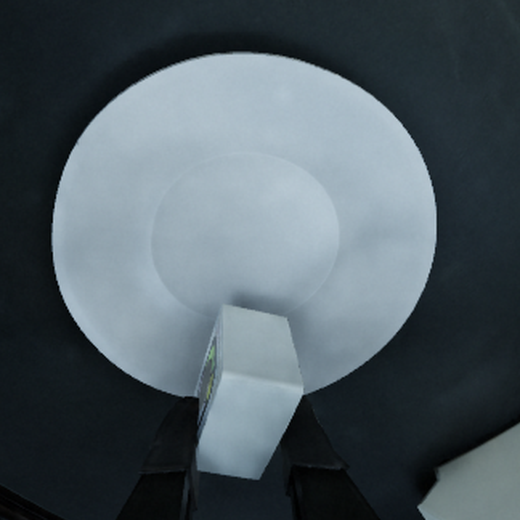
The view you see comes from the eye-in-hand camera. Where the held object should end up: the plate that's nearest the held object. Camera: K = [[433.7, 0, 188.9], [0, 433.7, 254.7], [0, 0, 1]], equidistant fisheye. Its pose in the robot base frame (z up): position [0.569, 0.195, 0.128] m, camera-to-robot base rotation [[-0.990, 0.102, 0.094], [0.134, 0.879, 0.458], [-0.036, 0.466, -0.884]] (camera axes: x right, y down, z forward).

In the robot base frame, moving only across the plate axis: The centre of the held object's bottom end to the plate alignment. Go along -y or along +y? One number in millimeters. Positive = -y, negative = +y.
32.5
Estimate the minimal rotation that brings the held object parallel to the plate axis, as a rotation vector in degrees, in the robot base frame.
[-6, -1, 0]
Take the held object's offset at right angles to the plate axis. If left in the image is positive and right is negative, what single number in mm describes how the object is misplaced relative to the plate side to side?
+6.8 mm
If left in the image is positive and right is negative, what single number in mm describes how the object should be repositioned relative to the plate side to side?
-6.8 mm
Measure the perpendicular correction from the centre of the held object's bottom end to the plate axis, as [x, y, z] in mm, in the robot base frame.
[-5.8, -32.5, 0.0]
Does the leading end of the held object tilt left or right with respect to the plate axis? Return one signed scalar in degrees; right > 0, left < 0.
1
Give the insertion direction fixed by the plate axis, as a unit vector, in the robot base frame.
[0.00, 0.00, -1.00]
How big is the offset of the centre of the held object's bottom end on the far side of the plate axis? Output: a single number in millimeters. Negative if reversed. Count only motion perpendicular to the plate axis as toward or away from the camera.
32.4
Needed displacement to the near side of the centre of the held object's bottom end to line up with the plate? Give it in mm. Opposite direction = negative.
32.4
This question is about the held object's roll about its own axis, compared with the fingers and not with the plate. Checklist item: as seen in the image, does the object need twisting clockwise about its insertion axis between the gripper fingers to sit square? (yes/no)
No
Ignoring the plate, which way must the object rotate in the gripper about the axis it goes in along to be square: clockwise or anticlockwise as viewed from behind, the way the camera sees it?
anticlockwise
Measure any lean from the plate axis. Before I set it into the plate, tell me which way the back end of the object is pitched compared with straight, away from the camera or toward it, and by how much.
Toward the camera by 6°
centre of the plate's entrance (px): [249, 264]
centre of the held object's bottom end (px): [238, 355]
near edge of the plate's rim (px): [221, 61]
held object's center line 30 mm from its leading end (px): [241, 417]
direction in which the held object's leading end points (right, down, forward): [0.06, -0.38, 0.92]
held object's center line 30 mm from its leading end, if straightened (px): [243, 424]
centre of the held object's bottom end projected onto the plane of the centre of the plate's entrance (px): [237, 349]
